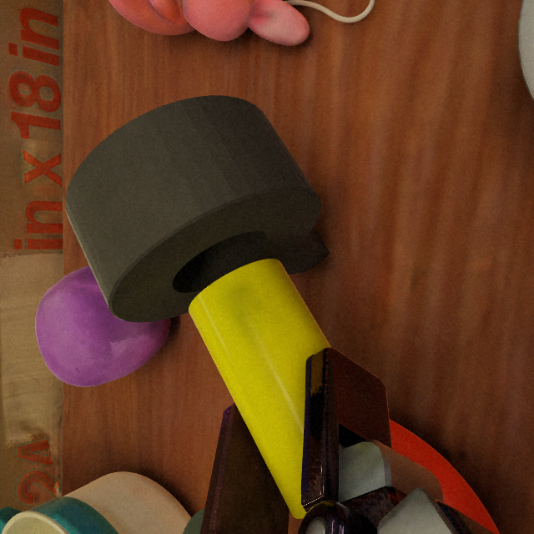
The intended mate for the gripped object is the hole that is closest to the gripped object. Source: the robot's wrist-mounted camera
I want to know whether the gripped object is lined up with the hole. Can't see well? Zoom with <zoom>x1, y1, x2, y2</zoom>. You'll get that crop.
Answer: <zoom>110, 190, 380, 460</zoom>
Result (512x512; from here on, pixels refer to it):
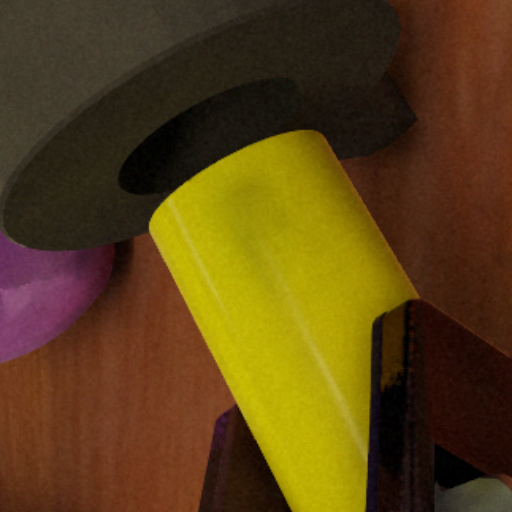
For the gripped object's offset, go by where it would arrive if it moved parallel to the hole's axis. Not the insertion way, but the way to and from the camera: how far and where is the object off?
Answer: 1.7 mm too far from the camera
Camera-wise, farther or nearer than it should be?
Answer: Farther
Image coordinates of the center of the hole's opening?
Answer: (213, 139)
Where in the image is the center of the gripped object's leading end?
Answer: (237, 183)
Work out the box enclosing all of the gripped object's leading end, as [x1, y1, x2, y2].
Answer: [147, 128, 323, 235]
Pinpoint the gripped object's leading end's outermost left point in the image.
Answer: (150, 231)
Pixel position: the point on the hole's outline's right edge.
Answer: (303, 89)
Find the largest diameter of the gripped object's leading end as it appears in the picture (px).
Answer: 198
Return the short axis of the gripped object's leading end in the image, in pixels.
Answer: 55
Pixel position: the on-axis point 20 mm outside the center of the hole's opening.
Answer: (276, 253)
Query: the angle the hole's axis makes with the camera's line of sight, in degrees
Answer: 70
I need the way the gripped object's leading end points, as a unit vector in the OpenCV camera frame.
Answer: [-0.48, -0.83, 0.28]
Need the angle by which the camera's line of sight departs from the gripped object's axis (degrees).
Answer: 74
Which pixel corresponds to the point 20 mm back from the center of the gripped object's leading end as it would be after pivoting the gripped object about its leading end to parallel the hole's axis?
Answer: (302, 300)
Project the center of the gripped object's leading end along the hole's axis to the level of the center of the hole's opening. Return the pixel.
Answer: (215, 142)
